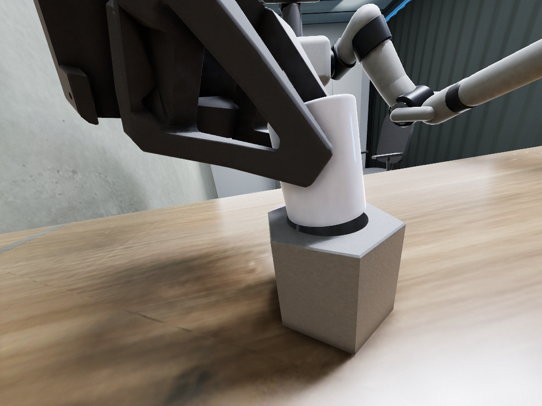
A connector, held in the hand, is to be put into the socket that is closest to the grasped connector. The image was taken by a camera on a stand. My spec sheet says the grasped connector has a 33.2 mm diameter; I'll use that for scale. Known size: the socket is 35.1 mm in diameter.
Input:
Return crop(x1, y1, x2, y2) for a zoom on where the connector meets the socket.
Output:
crop(260, 140, 420, 300)
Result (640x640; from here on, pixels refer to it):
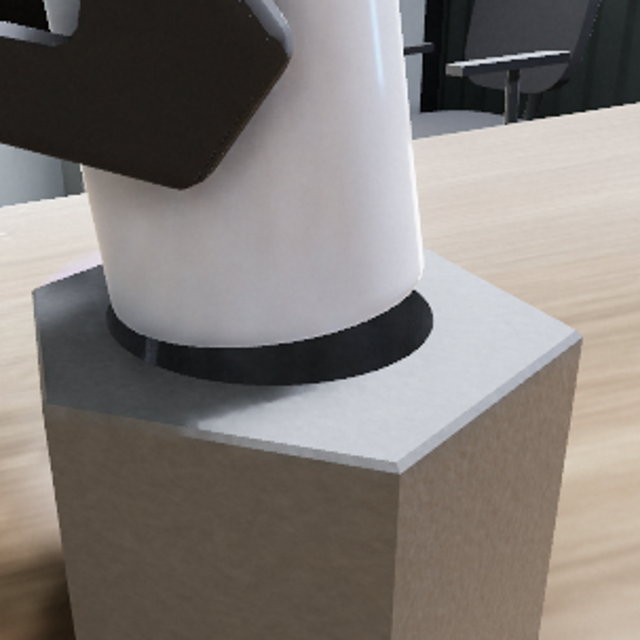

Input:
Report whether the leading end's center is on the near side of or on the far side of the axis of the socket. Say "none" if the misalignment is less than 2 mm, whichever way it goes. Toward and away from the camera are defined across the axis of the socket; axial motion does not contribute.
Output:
none

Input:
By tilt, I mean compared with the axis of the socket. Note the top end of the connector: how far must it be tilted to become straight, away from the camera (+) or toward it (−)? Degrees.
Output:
-2°

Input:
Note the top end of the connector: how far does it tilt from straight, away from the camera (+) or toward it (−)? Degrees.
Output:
2°

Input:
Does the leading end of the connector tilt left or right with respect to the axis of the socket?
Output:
Right

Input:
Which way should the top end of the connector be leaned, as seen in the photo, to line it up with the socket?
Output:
Right

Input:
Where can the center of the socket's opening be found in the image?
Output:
[258, 305]

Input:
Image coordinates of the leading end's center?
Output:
[258, 287]

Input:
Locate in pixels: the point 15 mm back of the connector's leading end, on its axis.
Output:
[237, 158]

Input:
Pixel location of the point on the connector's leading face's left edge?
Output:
[117, 304]

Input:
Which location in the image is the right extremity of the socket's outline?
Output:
[429, 305]

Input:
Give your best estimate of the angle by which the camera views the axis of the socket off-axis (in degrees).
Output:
65°

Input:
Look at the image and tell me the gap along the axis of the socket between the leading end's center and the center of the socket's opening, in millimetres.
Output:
2.3 mm

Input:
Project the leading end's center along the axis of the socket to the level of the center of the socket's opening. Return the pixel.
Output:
[258, 306]

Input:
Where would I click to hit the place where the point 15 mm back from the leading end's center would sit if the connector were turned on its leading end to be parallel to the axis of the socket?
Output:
[254, 157]
